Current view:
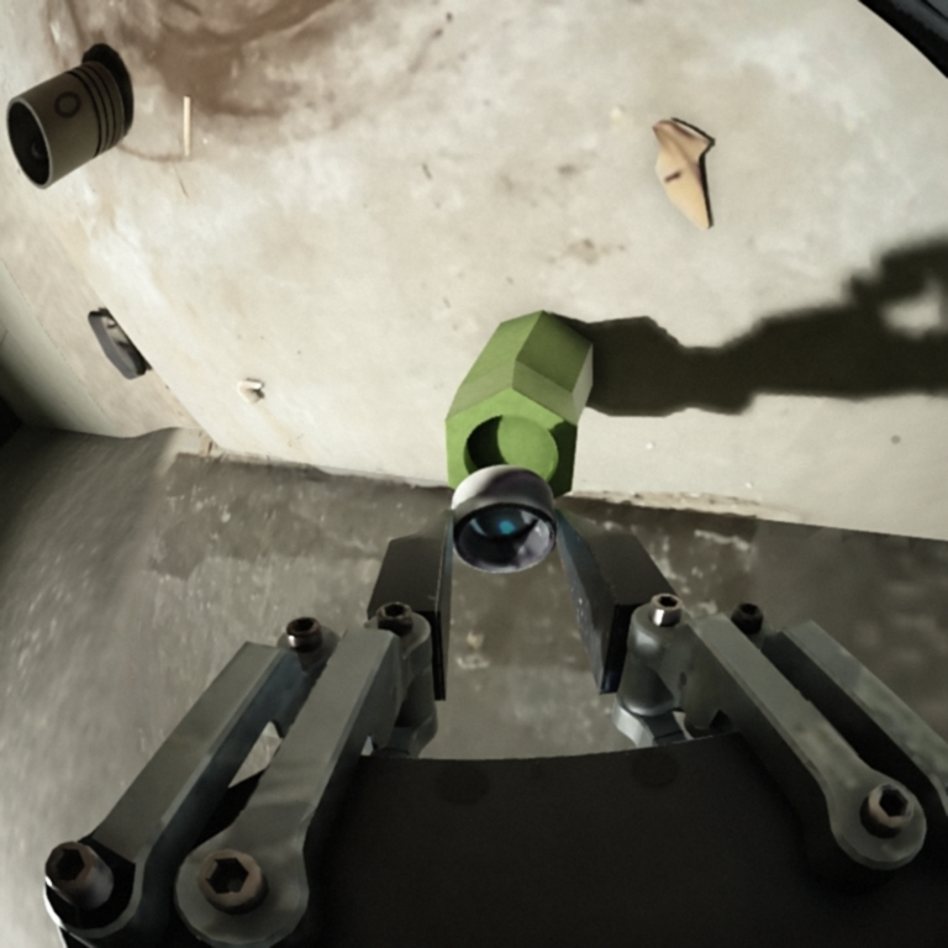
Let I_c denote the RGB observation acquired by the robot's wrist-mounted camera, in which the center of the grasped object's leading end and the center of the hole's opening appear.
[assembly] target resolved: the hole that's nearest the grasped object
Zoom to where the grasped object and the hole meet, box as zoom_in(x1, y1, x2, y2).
zoom_in(390, 360, 640, 610)
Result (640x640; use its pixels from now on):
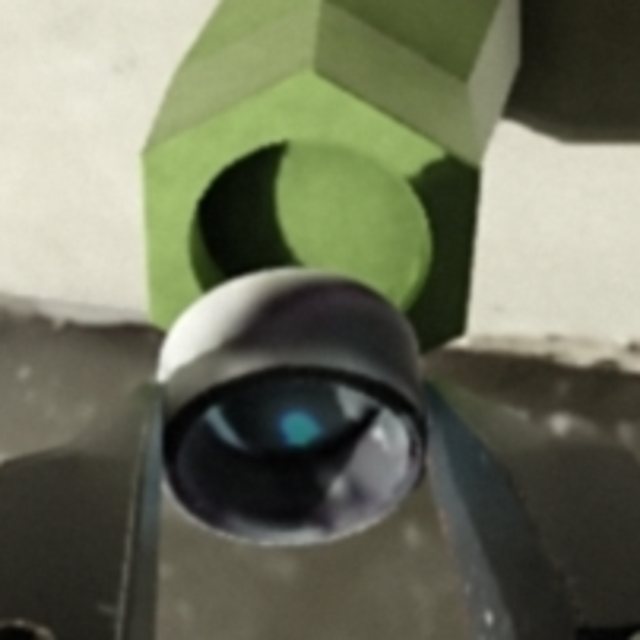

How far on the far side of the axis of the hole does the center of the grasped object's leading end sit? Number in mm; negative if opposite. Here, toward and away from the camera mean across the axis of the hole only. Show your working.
Leading end at (289, 362), hole at (308, 250)
Gap along the axis ≈ 17.6 mm
Pushed straight in, it lands at (297, 284)
Its miss has a component of 35.2 px further from the camera
Scale that way ≈ 6.85 px/mm
Offset = 35.2 / 6.85 = 5.1 mm
Answer: 5.1

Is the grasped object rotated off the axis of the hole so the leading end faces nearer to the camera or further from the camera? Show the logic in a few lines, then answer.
If it were straight, the grasped object would be seen about 34° from end-on
It's seen about 45° from end-on
Its tail end leans 45 - 34 = 11° further from the camera, so its leading end points nearer to the camera
Answer: Nearer

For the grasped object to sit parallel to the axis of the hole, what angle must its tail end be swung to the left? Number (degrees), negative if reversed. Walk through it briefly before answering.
Leading end at (289, 362)
10 mm back along its center line: (294, 426)
If it were straight, that would be at (283, 413)
The difference has a component of 12.0 px to the right
At about 9.15 px/mm, that's 12.0 / 9.15 = 1.3 mm
Its tail end leans asin(1.3 / 10) = 7° that way, so its leading end points to the left
Answer: 7

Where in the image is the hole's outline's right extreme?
(430, 262)

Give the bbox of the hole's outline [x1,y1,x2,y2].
[188, 139, 430, 351]

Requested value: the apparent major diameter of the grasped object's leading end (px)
257 px

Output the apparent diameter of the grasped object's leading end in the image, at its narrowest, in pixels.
180 px

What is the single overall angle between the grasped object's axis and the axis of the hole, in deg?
13°
